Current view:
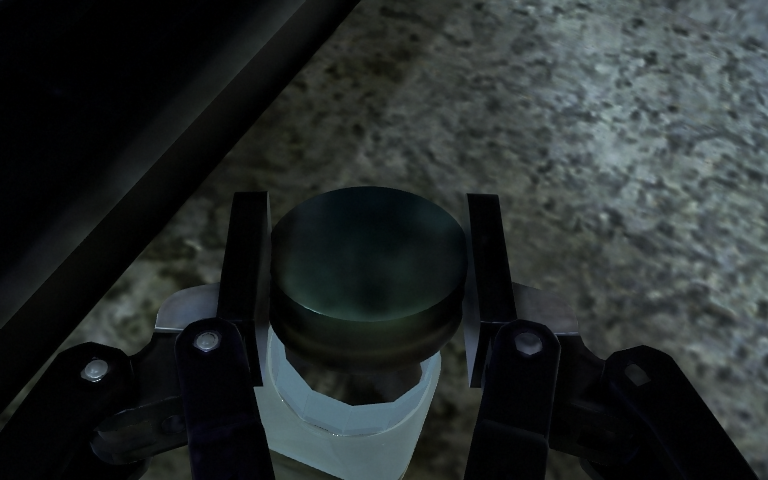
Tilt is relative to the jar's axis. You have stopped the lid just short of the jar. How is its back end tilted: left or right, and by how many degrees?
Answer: Left, 12°
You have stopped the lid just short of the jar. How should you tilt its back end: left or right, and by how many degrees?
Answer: Right, 12°
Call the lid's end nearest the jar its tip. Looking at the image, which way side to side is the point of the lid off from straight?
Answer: Right
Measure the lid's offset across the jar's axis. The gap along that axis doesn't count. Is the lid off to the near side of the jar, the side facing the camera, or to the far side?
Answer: far
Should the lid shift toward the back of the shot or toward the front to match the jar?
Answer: Toward the front
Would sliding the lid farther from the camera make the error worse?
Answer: Yes
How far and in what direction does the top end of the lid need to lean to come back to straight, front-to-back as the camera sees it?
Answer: 9° toward the camera
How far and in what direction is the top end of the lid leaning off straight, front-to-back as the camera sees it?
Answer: 9° away from the camera
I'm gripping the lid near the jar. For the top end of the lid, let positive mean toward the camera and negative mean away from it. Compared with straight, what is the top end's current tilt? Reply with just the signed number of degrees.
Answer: -9
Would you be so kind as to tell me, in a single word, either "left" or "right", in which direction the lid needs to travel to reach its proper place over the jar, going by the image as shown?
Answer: right
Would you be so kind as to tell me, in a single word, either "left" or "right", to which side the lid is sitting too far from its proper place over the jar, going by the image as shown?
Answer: left
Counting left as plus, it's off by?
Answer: 0.9 mm
